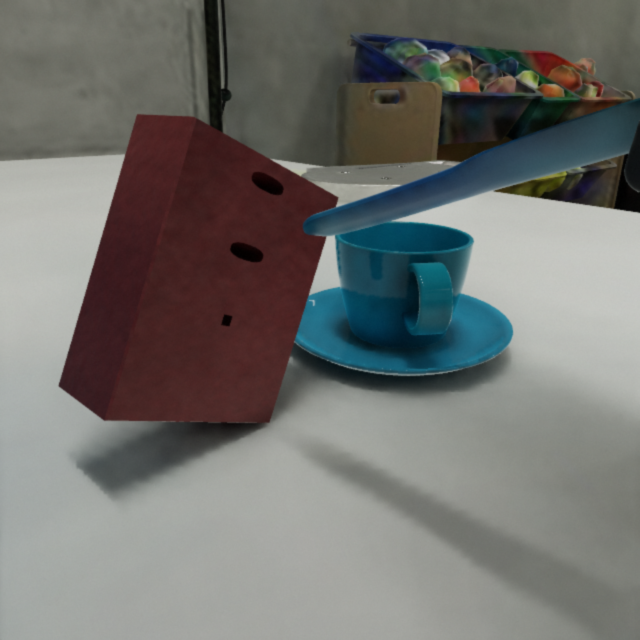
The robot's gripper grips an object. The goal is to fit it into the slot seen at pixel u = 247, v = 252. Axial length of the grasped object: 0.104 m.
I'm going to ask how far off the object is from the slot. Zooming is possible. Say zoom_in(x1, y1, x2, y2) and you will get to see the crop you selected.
zoom_in(130, 50, 420, 340)
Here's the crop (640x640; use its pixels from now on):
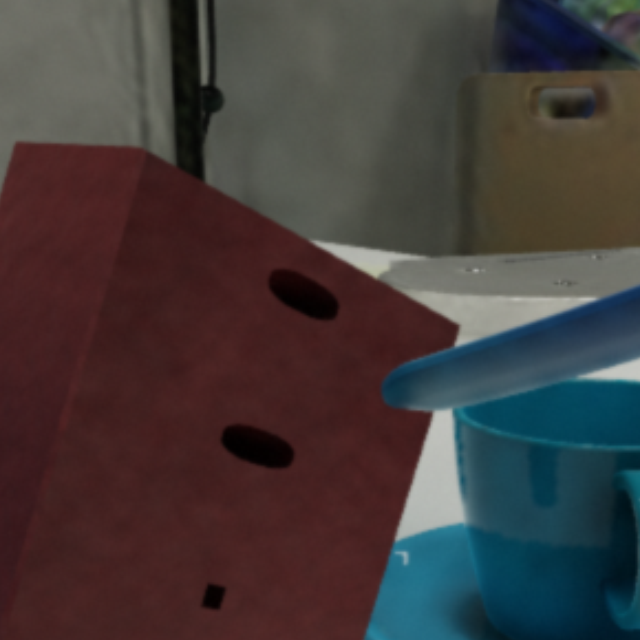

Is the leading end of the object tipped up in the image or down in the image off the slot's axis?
Down

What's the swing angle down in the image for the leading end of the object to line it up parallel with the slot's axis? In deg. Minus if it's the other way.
-21

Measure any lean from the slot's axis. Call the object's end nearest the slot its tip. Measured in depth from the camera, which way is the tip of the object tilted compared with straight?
Away from the camera

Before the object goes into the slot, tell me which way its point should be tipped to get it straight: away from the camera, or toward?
Toward

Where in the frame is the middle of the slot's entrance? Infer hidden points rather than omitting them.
(259, 447)

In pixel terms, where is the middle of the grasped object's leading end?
(392, 399)

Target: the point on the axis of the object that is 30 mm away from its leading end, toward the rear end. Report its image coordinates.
(604, 333)

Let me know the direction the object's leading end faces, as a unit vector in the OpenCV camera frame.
[-0.72, 0.11, 0.68]

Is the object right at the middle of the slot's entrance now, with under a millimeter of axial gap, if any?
No

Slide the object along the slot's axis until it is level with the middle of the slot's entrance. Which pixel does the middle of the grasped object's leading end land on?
(273, 373)

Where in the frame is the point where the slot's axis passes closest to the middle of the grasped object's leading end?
(375, 479)
